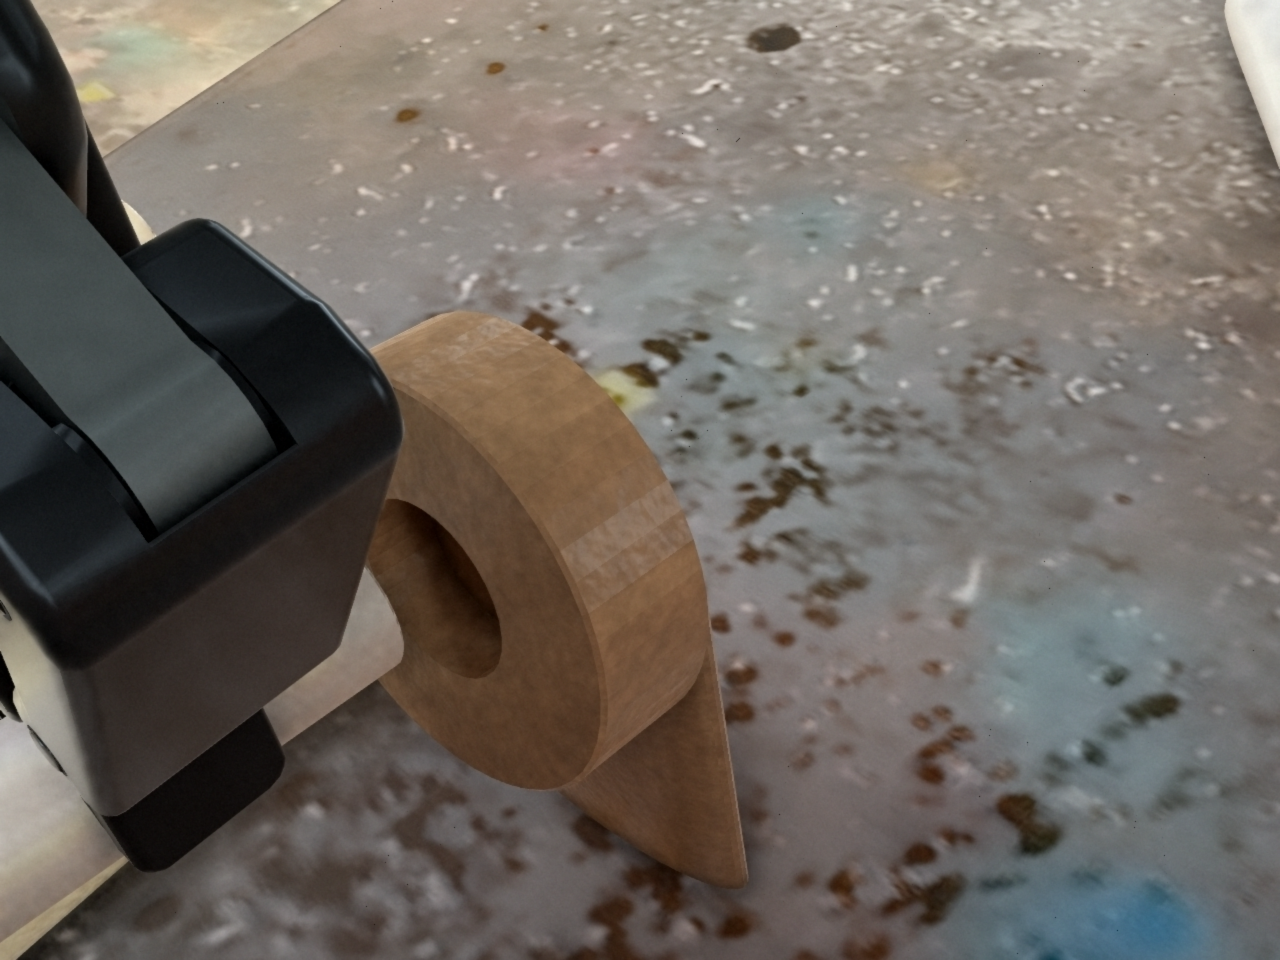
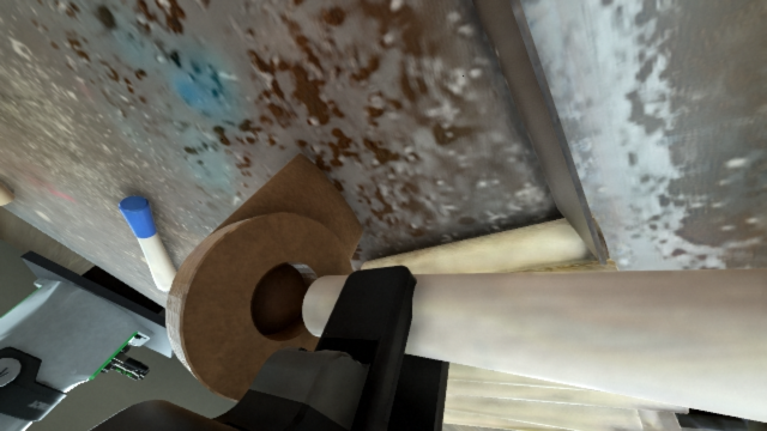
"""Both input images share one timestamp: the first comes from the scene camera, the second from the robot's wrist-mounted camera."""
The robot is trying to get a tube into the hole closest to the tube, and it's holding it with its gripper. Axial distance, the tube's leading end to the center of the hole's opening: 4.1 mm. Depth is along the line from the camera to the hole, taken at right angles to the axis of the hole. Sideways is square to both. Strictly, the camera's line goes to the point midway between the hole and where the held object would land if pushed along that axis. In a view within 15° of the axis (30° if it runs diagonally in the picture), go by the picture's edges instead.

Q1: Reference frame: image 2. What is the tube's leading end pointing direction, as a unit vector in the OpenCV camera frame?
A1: [-0.80, 0.14, 0.58]
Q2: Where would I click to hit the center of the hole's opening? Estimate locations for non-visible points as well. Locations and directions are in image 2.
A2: [290, 299]
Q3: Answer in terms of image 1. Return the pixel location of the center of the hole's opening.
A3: [431, 590]
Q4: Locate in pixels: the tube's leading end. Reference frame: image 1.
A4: [354, 596]
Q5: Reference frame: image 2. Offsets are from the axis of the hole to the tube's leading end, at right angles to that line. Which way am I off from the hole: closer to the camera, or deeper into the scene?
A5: Deeper into the scene.
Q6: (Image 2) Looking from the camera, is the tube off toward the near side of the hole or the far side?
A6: Far side
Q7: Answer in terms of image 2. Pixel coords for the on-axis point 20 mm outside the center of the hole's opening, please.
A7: [323, 305]
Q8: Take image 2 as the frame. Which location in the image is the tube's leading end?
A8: [325, 305]
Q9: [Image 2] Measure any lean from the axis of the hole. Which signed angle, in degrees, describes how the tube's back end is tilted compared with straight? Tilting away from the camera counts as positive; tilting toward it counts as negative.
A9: +4°
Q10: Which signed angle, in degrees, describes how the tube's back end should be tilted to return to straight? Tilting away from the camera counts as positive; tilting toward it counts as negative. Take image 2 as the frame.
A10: -4°
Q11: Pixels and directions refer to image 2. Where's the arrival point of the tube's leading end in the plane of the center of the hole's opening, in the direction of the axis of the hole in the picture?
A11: [319, 304]
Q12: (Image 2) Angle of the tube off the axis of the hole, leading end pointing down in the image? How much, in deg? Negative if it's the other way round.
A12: 3
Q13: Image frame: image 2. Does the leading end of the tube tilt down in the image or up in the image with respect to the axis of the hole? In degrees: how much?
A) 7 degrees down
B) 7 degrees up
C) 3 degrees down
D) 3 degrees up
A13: C
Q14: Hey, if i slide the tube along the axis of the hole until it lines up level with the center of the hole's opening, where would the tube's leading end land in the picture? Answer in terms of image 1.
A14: [378, 581]
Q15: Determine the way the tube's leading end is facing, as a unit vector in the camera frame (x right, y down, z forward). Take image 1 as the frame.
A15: [0.71, -0.49, 0.50]
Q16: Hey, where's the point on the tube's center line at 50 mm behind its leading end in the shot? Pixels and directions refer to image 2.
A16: [450, 315]
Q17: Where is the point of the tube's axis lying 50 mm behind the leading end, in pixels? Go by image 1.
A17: [21, 815]
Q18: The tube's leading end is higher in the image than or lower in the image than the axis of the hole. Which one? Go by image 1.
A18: higher
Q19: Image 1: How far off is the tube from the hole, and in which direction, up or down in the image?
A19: 5 mm up
